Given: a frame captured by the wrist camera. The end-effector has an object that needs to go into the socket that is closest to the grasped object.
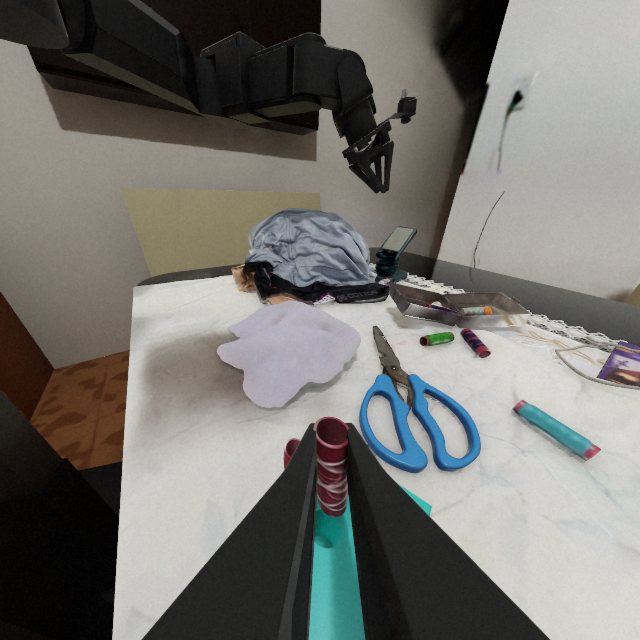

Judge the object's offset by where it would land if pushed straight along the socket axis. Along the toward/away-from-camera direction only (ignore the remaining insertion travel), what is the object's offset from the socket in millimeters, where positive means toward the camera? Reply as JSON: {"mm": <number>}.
{"mm": -7.8}
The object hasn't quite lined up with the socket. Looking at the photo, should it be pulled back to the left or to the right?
It should be pulled back to the left.
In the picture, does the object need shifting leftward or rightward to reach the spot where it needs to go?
It needs shifting leftward.
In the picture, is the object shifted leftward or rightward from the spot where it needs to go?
It's shifted rightward.
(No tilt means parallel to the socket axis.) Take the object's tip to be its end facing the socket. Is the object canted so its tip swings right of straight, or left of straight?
Right
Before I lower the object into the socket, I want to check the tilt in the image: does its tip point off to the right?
Yes
